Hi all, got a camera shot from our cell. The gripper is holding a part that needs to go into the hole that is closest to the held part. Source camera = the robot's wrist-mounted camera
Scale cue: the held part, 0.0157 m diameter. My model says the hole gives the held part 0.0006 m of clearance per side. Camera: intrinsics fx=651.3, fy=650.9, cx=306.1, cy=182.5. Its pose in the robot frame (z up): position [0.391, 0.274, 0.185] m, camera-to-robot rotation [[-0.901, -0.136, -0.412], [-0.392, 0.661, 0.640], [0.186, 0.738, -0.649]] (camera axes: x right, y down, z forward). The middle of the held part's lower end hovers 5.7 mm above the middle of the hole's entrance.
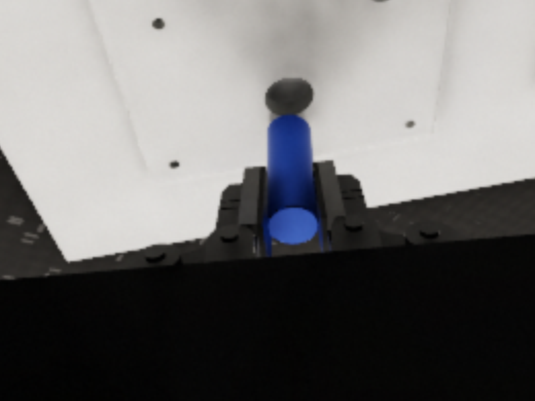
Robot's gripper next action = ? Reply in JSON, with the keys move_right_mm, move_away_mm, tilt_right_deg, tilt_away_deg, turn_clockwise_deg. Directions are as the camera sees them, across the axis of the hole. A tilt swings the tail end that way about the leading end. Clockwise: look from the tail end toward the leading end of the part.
{"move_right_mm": 3.2, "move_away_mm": -11.0, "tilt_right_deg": 6, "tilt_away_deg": 11, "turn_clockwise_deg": 0}
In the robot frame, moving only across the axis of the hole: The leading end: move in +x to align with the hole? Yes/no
Yes
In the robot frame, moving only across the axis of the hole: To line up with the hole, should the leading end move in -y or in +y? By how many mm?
11.0 mm -y
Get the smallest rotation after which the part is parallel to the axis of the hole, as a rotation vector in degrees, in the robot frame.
[-5, -11, 0]
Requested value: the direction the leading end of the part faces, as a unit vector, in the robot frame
[-0.19, 0.09, -0.98]
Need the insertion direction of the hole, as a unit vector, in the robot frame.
[0.00, 0.00, -1.00]
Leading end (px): [288, 132]
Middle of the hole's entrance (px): [289, 97]
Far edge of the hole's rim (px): [293, 114]
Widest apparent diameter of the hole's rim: 49 px
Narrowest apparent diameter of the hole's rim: 37 px
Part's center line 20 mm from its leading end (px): [290, 166]
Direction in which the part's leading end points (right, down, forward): [-0.05, -0.63, 0.77]
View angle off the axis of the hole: 42 degrees
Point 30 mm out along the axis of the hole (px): [305, 158]
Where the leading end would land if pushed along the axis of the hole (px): [286, 121]
